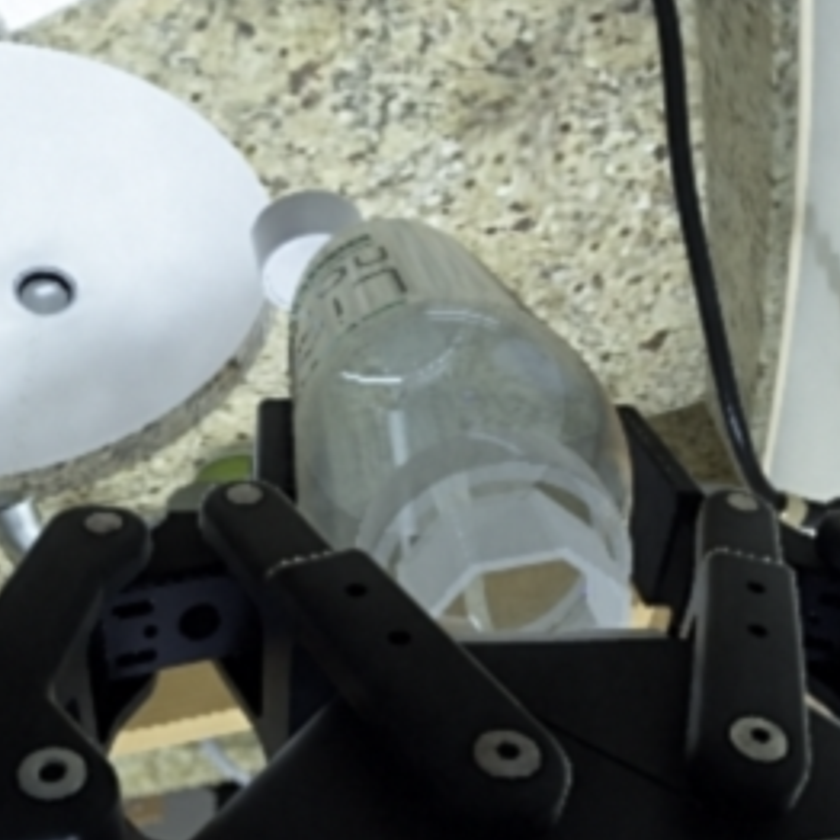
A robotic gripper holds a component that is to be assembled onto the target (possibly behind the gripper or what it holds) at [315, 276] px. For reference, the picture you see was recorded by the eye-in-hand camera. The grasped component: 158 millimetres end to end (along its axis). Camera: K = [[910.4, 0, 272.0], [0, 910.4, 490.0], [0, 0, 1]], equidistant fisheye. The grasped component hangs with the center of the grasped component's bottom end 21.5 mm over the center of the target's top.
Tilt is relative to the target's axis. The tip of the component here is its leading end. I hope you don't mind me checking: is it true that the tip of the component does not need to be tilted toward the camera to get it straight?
No
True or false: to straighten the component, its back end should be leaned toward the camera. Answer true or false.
false
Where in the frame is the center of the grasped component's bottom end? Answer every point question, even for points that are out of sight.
[389, 311]
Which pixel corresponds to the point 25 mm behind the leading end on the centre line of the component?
[400, 337]
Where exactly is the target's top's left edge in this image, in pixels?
[262, 288]
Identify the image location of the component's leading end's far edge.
[408, 397]
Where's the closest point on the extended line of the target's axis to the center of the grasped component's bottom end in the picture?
[325, 325]
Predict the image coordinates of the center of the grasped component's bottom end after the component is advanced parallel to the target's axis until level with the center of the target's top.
[376, 262]
